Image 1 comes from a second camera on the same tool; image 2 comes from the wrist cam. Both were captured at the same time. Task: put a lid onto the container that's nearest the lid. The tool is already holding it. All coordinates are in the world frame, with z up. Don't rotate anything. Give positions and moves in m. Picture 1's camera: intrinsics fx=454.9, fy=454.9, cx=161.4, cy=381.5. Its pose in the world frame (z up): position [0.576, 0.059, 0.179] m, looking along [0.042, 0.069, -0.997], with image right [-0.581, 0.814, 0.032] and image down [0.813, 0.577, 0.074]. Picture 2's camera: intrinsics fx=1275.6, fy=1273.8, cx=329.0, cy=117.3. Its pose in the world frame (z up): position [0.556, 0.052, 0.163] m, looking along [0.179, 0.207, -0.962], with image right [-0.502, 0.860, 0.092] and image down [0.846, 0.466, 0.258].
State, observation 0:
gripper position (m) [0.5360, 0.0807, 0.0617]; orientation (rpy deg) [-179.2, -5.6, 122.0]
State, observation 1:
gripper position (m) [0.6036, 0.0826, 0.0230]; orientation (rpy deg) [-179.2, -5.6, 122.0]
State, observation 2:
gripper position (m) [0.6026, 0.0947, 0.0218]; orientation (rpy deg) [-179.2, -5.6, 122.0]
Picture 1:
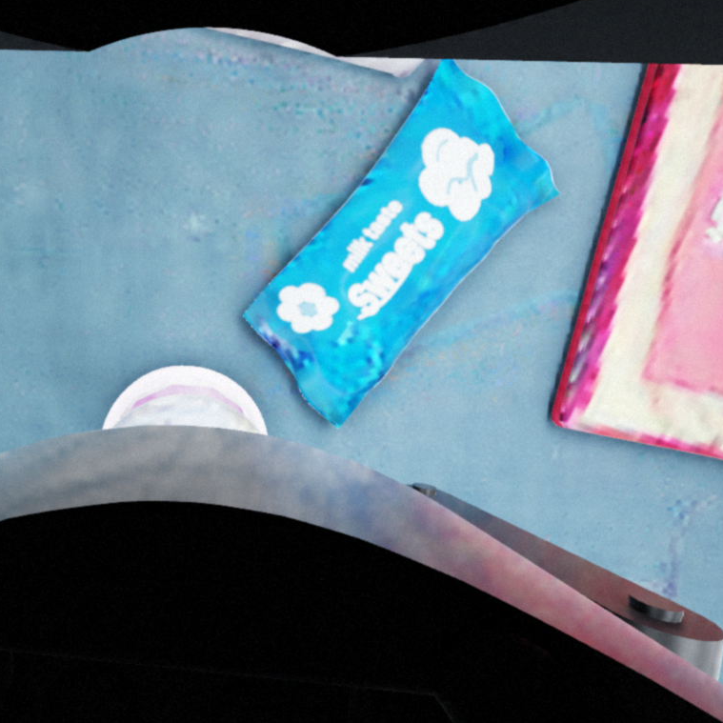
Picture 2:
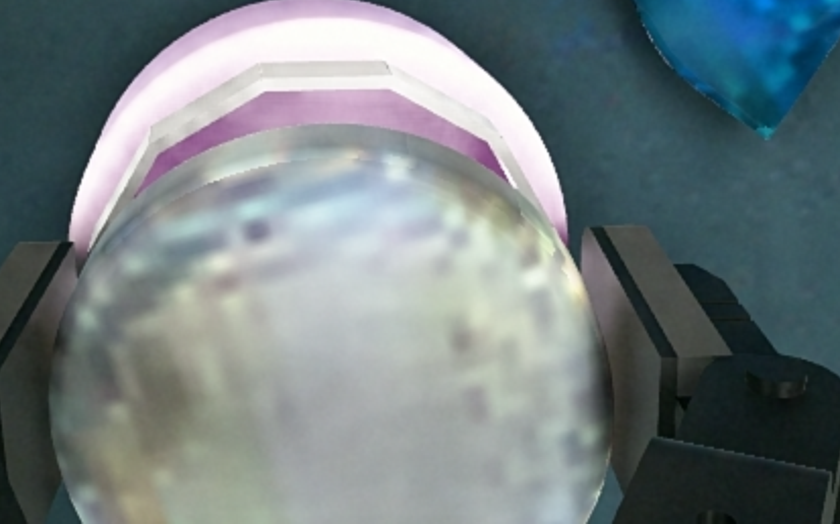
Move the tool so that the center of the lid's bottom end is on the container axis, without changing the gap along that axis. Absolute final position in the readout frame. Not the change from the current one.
[0.5961, 0.0908, 0.0218]
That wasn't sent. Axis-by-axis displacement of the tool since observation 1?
[-0.0010, 0.0121, -0.0012]
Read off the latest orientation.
[-179.2, -5.6, 122.0]
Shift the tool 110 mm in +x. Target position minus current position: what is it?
[0.1100, 0.0000, 0.0000]
